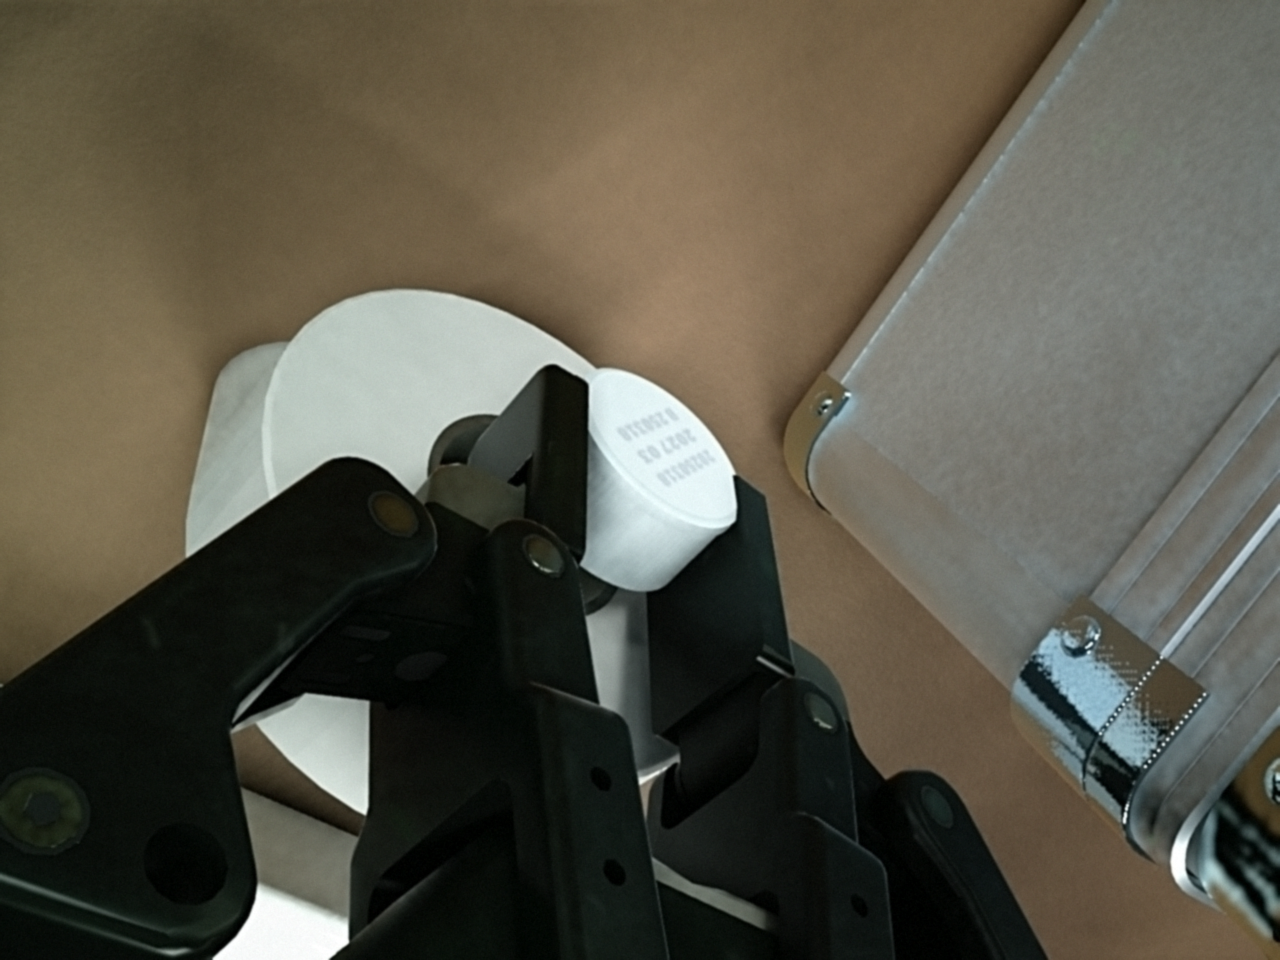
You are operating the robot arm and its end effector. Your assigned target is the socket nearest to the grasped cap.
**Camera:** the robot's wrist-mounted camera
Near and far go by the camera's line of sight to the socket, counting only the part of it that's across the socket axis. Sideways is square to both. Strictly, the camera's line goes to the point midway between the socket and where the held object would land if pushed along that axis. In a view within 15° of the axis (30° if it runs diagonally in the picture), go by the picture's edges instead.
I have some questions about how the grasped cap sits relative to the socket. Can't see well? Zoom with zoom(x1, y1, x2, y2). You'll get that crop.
zoom(450, 320, 890, 760)
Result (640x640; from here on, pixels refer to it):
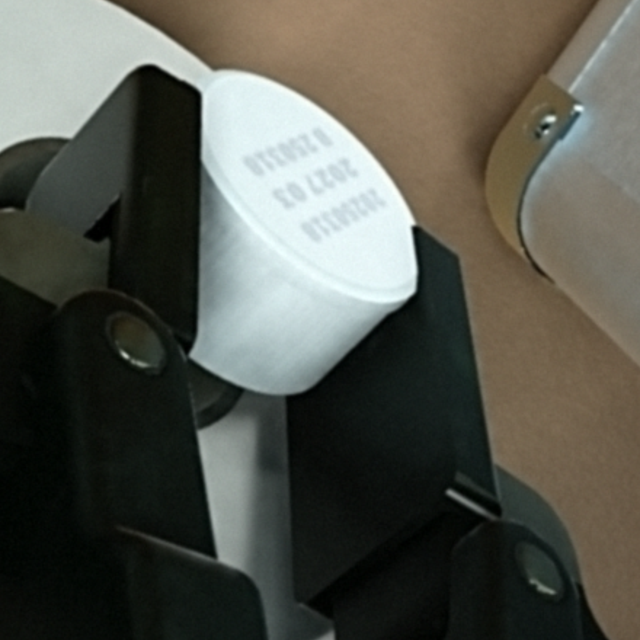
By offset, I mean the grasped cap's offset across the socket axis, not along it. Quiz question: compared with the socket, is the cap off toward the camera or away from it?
Away from it
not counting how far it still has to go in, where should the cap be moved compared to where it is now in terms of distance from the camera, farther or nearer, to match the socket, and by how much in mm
nearer, 2 mm
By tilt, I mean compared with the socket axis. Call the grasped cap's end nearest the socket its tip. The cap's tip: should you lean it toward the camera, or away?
away
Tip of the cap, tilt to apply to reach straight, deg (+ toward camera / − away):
-6°
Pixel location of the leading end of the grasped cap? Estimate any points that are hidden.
(218, 277)
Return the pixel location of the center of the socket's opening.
(116, 280)
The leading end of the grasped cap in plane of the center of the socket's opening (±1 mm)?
No
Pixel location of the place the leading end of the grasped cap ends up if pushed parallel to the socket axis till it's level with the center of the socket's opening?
(166, 320)
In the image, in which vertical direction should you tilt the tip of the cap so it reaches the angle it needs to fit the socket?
Up
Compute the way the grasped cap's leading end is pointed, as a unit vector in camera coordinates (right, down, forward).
[-0.61, 0.63, 0.48]
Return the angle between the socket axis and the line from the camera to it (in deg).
50°
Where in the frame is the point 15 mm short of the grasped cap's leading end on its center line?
(308, 183)
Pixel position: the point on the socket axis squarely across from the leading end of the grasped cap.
(167, 235)
